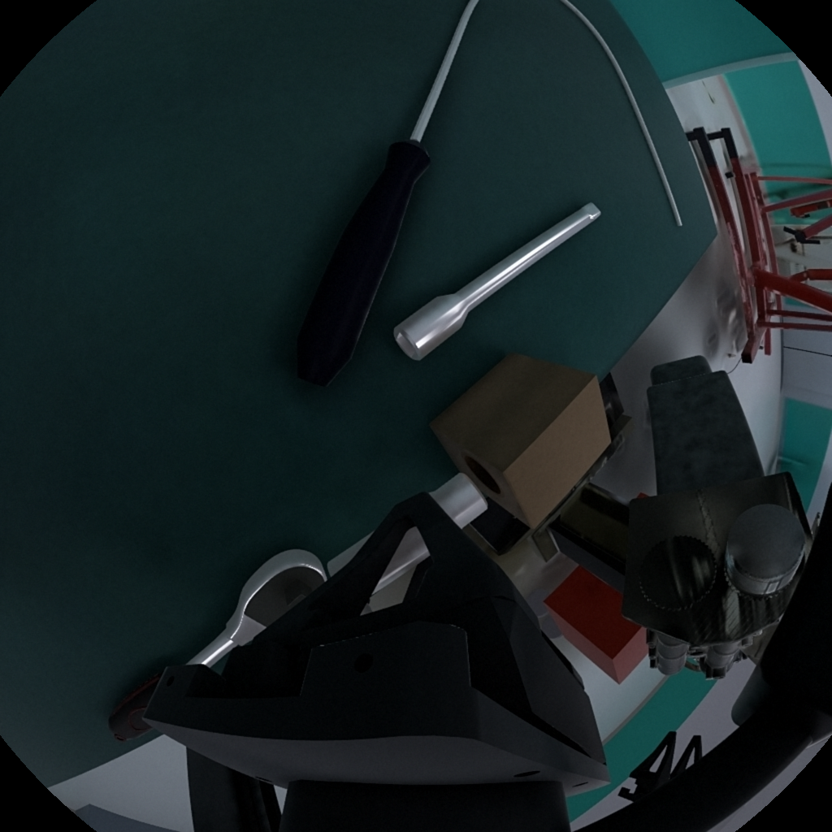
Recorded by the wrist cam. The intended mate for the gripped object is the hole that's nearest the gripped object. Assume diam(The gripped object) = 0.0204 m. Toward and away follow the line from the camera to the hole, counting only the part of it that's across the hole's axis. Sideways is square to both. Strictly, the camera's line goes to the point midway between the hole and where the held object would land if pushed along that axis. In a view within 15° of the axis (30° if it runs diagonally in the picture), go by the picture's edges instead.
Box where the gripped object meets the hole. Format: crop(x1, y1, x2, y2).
crop(380, 410, 570, 600)
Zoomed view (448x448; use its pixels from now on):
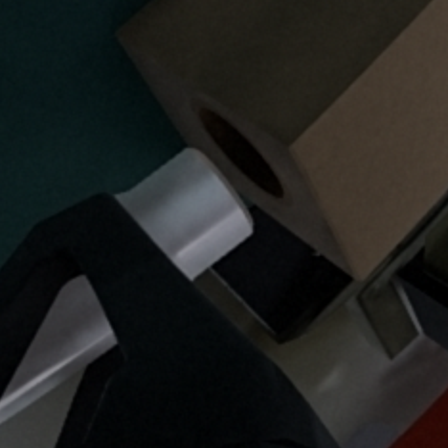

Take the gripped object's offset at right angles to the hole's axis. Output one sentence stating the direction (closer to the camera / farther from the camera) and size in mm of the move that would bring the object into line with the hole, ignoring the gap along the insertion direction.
Move it 7 mm farther from the camera.

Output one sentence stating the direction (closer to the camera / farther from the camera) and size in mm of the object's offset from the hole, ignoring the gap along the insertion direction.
The object is 7 mm closer to the camera.

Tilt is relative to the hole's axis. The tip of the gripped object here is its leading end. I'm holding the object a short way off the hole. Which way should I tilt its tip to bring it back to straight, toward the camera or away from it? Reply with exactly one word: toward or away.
away

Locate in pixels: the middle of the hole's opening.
(240, 153)

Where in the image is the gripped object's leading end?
(223, 187)

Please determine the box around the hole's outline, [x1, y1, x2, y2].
[198, 107, 284, 198]

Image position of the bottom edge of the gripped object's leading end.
(255, 230)

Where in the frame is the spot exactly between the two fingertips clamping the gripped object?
(112, 260)

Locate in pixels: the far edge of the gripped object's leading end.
(217, 192)

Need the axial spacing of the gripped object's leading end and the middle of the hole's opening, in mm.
8 mm

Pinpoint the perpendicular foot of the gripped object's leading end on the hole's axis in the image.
(209, 182)

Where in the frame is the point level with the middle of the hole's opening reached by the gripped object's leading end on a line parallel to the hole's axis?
(255, 156)

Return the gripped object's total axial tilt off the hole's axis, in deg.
6°
